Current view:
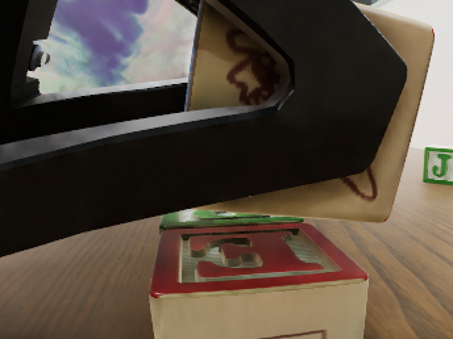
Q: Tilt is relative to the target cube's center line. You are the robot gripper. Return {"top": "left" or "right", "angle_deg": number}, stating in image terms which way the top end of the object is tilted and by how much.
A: {"top": "right", "angle_deg": 8.6}
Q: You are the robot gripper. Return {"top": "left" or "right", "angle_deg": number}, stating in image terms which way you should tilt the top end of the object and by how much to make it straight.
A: {"top": "left", "angle_deg": 8.6}
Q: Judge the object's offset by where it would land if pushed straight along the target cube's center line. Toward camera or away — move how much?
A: 5.1 mm toward the camera.
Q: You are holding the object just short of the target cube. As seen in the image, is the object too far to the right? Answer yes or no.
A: Yes
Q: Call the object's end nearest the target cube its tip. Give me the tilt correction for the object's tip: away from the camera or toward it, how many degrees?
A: Toward the camera, 10.4°
